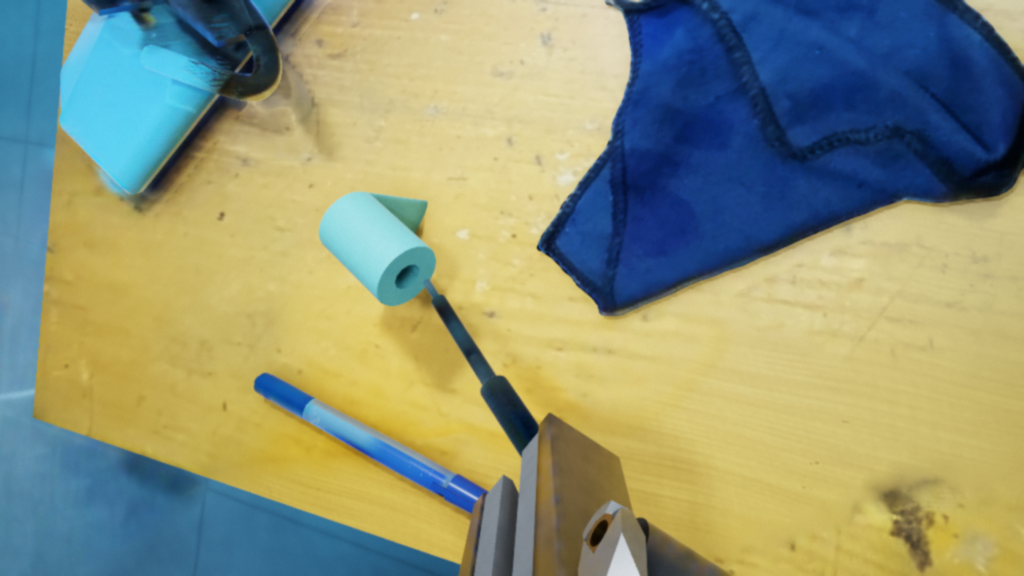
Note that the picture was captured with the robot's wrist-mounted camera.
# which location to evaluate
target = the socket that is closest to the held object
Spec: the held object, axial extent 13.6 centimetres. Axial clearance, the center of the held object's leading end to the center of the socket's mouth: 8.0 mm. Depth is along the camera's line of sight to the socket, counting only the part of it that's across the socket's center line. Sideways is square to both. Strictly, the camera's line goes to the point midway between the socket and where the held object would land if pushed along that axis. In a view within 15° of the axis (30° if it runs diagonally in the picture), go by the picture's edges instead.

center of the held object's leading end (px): (426, 282)
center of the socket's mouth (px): (407, 276)
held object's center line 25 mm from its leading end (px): (460, 333)
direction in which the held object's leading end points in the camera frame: [-0.47, -0.61, 0.64]
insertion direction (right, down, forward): [-0.66, -0.57, 0.48]
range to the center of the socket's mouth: 24.7 cm
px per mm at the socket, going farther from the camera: 1.8
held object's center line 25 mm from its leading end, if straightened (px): (478, 330)
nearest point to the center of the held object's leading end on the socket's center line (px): (422, 291)
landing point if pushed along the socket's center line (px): (411, 267)

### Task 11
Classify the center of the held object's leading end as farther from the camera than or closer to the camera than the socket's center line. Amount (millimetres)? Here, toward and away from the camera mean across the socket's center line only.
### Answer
1.9 mm closer

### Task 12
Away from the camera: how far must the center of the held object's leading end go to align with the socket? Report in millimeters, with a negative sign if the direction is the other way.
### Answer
1.9

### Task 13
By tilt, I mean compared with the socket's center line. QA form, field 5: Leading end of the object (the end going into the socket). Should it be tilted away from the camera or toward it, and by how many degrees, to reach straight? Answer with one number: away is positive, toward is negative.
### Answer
-11°

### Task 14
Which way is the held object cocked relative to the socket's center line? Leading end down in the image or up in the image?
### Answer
up

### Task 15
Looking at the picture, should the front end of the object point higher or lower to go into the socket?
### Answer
lower
